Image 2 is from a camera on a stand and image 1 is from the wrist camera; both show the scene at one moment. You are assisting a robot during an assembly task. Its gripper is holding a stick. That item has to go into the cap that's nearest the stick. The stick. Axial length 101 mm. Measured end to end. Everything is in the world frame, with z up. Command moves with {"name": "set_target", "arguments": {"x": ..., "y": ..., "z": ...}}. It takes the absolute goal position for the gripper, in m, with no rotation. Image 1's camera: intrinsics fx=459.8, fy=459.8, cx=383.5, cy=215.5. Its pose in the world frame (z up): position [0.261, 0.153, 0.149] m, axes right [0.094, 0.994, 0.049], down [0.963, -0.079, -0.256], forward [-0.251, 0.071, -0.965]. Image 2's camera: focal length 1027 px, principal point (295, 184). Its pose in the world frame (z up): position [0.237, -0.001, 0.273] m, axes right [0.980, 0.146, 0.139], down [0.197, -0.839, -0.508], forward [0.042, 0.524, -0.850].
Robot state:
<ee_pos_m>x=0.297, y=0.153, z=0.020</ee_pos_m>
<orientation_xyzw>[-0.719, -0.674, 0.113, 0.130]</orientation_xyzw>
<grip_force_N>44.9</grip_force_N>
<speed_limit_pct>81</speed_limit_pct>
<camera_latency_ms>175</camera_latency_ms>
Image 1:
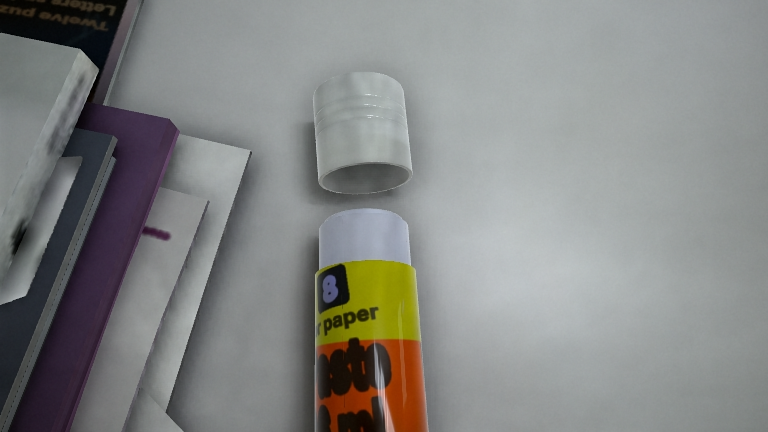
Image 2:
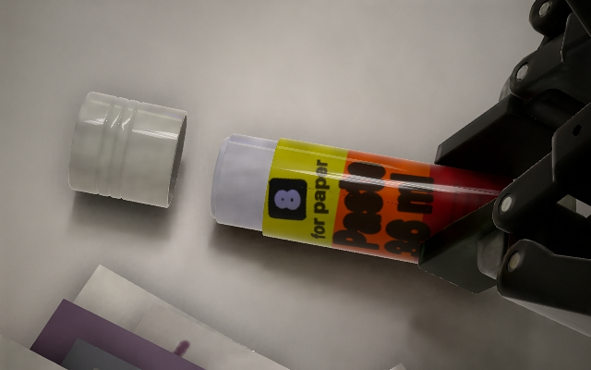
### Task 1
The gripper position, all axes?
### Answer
x=0.297, y=0.153, z=0.020
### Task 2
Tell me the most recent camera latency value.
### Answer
175 ms
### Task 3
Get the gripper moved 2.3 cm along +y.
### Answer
{"name": "set_target", "arguments": {"x": 0.297, "y": 0.176, "z": 0.020}}
